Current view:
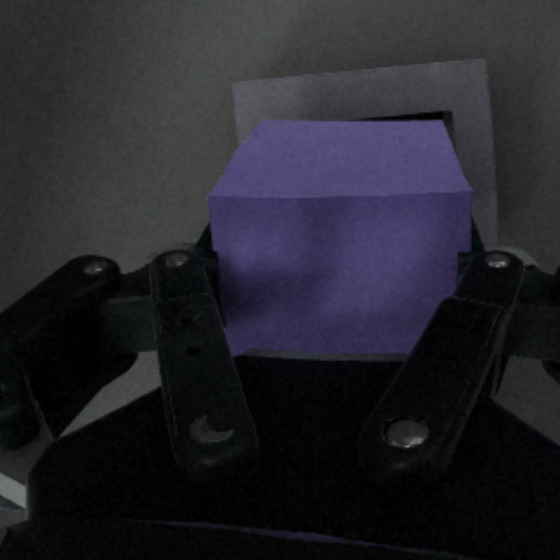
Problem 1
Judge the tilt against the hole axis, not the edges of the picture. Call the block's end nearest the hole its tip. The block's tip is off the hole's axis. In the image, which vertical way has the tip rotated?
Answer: Up
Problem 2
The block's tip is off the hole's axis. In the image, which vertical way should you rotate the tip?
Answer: Down
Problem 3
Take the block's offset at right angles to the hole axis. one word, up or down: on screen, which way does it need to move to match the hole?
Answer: down
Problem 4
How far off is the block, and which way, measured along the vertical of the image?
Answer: 2.6 mm toward the top
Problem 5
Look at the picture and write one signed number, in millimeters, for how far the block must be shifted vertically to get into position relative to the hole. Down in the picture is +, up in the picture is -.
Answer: +2.6 mm
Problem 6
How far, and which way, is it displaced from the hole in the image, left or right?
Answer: 7.8 mm left
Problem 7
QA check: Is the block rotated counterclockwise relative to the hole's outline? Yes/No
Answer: No
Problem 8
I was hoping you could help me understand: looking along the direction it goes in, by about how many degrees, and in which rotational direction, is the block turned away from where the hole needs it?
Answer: 5° clockwise
